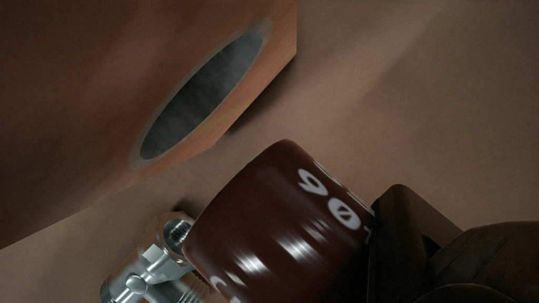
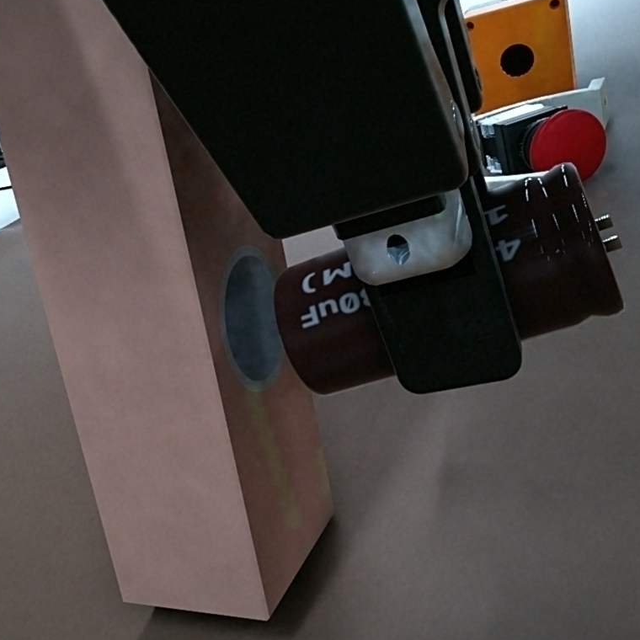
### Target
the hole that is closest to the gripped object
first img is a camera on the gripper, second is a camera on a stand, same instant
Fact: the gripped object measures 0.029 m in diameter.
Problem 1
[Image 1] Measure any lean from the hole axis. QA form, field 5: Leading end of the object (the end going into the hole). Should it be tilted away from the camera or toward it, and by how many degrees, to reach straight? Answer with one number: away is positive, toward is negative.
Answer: -13°
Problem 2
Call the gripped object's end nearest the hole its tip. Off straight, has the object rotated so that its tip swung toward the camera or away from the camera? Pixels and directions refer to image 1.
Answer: Away from the camera
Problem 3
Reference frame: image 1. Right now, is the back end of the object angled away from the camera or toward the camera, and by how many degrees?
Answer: Toward the camera, 13 degrees
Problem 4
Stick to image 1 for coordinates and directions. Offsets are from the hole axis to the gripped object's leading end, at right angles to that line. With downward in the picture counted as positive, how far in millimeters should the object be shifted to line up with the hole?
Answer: -8.8 mm
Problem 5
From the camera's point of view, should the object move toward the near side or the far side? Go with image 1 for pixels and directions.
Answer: Toward the near side.
